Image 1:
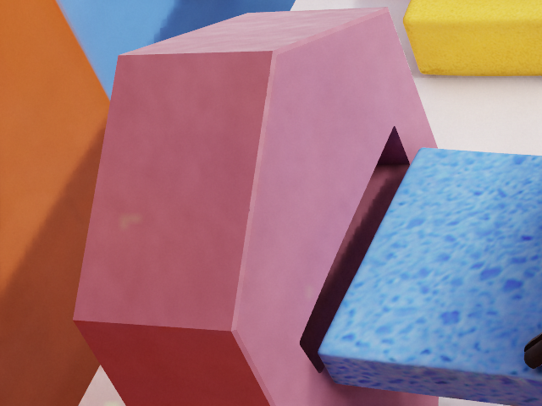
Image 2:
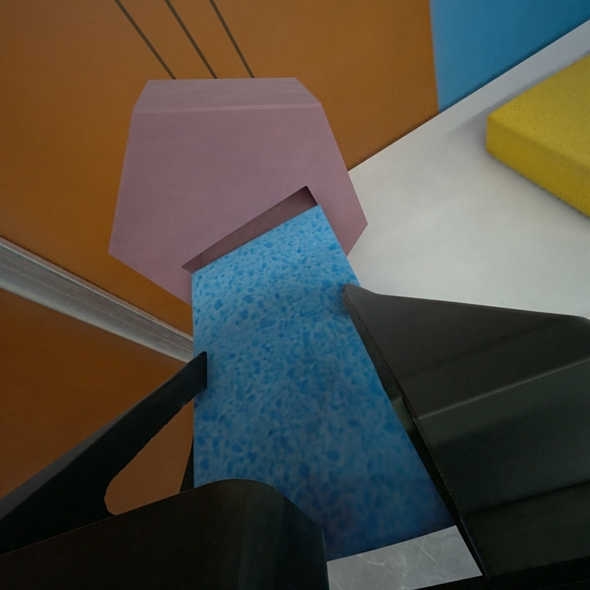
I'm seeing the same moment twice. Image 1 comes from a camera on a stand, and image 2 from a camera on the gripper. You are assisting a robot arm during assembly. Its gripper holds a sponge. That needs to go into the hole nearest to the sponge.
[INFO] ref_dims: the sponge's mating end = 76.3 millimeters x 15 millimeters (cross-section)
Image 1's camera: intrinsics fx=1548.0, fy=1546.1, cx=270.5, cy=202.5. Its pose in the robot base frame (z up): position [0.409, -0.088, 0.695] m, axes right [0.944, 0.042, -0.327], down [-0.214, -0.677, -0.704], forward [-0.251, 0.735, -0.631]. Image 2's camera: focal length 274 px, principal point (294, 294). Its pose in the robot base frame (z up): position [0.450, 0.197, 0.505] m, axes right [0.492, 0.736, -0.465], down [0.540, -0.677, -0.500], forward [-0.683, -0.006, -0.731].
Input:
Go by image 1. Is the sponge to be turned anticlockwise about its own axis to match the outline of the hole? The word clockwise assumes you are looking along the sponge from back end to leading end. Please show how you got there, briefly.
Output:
Across its leading end, its midline runs from (322, 369) to (419, 167)
Matched to the hole, that would run from (324, 373) to (418, 162)
So it's rolled about 2° clockwise
So: Yes
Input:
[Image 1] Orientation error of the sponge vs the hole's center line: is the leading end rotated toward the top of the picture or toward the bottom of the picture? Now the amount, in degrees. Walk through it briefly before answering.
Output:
Leading end at (374, 262)
30 mm back along its center line: (483, 272)
If it were straight, that would be at (482, 267)
The difference has a component of 5.8 px toward the bottom of the picture
At about 3.98 px/mm, that's 5.8 / 3.98 = 1.5 mm
Its back end leans asin(1.5 / 30) = 3° that way, so its leading end points toward the top of the picture
So: 3 degrees up
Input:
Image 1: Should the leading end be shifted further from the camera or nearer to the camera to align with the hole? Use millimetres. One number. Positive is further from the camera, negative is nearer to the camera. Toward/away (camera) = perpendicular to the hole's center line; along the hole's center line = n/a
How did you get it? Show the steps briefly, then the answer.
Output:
Image 1: leading end at (374, 262), hole at (358, 246)
Image 2: leading end at (257, 248), hole at (248, 238)
Let g be the gap along the axis, d the offset away from image 1's camera, and s the offset downward in image 1
s ≈ 3.9 mm
In image 1 it looks 4.3 mm out along the axis: 0.9 g + 0.43 d = 4.3
In image 2 it looks 3.9 mm across the axis (right is positive): 0.93 d - 0.35 s = 3.9
Solving: g = 2.1 mm, d = 5.7 mm
So: -5.7
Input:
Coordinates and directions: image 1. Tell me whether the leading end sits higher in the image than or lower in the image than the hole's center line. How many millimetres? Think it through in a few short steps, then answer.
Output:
Leading end at (374, 262), hole at (358, 246)
Gap along the axis ≈ 2.1 mm
Pushed straight in, it lands at (366, 261)
Its miss has a component of 14.9 px toward the bottom of the picture
Scale that way ≈ 3.86 px/mm
Offset = 14.9 / 3.86 = 3.9 mm
So: 3.9 mm lower
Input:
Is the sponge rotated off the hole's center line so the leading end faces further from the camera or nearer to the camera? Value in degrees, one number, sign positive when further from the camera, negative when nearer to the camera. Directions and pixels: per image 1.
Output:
-1
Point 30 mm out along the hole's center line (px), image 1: (467, 250)
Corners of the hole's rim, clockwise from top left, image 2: (180, 265), (307, 184), (320, 209), (201, 281)
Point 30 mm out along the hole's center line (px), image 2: (256, 279)
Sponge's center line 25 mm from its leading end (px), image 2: (265, 283)
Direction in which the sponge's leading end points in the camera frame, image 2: [-0.23, -0.77, 0.60]
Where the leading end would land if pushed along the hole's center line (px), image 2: (257, 245)
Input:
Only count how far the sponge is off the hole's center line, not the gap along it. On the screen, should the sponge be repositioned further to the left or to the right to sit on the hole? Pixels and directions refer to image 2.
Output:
It should be repositioned further to the left.
